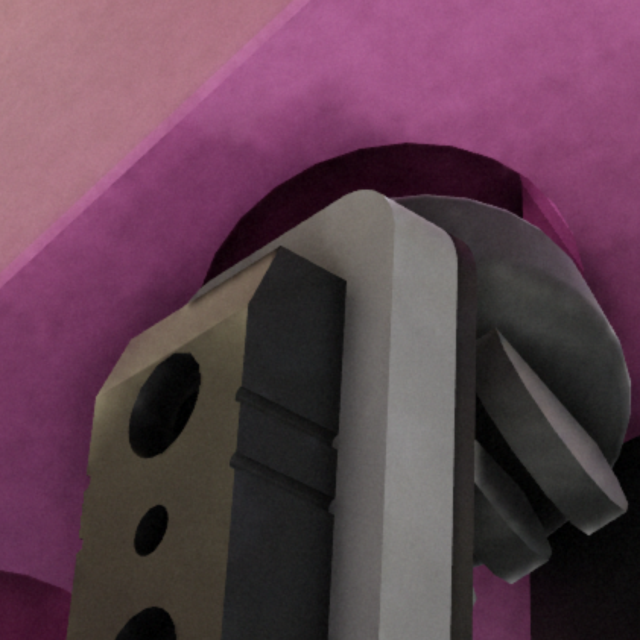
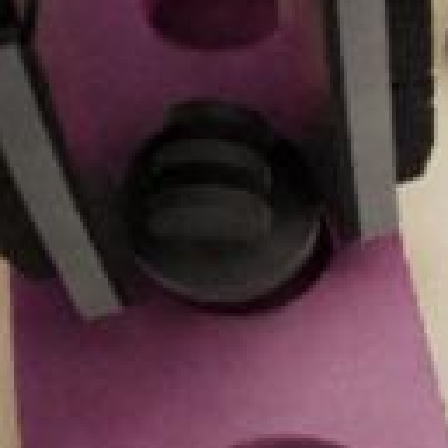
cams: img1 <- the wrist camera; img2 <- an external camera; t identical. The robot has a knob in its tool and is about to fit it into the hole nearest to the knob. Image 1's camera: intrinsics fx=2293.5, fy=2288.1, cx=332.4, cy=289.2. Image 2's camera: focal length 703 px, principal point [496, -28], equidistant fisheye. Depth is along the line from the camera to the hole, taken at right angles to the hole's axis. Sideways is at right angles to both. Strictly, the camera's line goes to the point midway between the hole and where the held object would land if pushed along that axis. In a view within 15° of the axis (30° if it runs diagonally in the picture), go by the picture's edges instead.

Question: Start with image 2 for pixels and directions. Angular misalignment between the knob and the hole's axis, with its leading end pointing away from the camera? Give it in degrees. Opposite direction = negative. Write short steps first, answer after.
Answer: Leading end at [221, 219]
20 mm back along its center line: [205, 153]
If it were straight, that would be at [206, 162]
The difference has a component of 8.7 px further from the camera
At about 7.51 px/mm, that's 8.7 / 7.51 = 1.2 mm
Its rear end leans asin(1.2 / 20) = 3° that way, so its leading end points nearer to the camera
Final answer: -3

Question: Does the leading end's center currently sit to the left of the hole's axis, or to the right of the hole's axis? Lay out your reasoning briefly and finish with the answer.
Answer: Leading end at [221, 219], hole at [236, 225]
Gap along the axis ≈ 1.3 mm
Pushed straight in, it lands at [222, 222]
Its miss has a component of 12.6 px to the left
Scale that way ≈ 6.68 px/mm
Offset = 12.6 / 6.68 = 1.9 mm
Final answer: left

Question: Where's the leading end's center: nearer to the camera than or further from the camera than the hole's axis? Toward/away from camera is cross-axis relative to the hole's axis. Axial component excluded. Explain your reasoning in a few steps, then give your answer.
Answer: Image 2: leading end at [221, 219], hole at [236, 225]
Image 1: leading end at [410, 350], hole at [394, 319]
Let g be the gap along the axis, d the offset away from image 2's camera, and s the offset to the right in image 2
s ≈ -1.9 mm
In image 2 it looks 1.3 mm out along the axis: 0.34 g + 0.94 d + 0.02 s = 1.3
In image 1 it looks 2.4 mm out along the axis: 0.64 g + 0.31 d - 0.7 s = 2.4
Solving: g = 1.2 mm, d = 1.0 mm
Final answer: further
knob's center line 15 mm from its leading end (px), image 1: [473, 489]
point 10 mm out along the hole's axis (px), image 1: [441, 403]
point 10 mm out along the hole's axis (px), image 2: [230, 200]
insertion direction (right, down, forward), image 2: [-0.24, 0.64, 0.73]
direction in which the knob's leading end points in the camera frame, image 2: [-0.23, 0.69, 0.69]
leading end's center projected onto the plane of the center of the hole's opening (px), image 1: [404, 340]

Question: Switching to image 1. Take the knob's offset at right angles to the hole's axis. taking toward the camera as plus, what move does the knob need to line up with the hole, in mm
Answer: +2.1 mm
